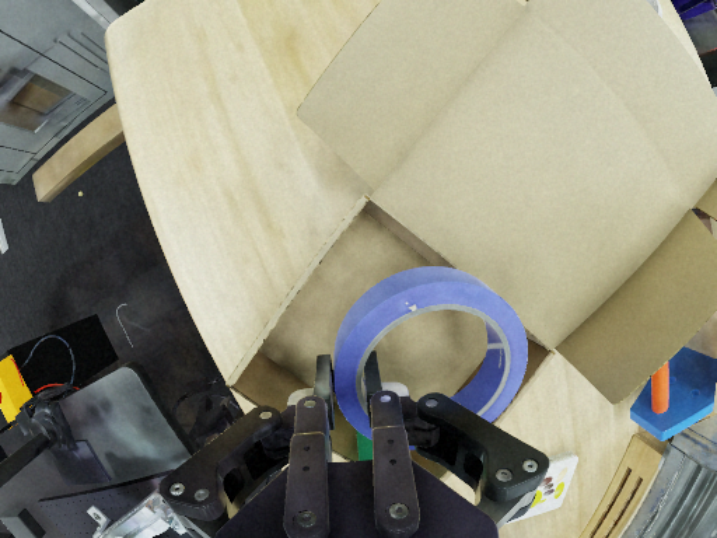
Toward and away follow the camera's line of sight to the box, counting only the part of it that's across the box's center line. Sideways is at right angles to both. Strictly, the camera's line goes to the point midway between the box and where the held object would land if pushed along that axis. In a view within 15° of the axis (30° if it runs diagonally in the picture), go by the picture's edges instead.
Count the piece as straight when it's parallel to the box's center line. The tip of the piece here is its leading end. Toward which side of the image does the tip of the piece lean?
Right
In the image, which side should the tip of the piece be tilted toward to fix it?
Left
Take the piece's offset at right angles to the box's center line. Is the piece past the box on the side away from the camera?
No
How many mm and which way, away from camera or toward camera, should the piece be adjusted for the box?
13.5 mm away from the camera.
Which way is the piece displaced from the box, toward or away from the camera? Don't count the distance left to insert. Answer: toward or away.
toward
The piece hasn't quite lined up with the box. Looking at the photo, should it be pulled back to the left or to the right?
It should be pulled back to the left.
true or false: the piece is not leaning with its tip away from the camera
true
